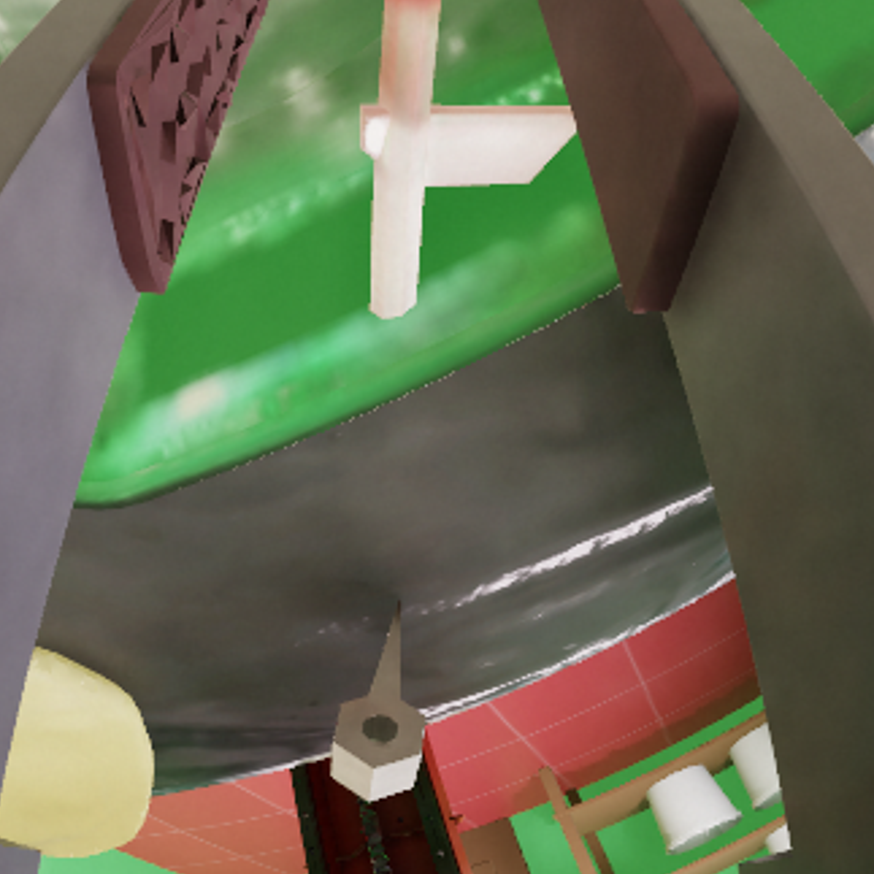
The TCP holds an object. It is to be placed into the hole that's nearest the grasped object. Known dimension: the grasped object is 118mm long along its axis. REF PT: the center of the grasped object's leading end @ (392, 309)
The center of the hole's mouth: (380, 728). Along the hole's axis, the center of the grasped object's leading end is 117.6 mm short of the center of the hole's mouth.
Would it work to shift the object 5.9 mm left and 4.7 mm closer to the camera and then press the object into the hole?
Not yet. That move goes the wrong way. Move the object 5.9 mm right and 4.7 mm closer to the camera. Then slide it straight in.
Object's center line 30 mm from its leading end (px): (407, 109)
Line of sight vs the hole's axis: 27°
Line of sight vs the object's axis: 57°
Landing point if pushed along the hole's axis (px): (356, 710)
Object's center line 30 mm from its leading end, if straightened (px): (411, 108)
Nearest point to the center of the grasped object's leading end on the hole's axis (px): (433, 331)
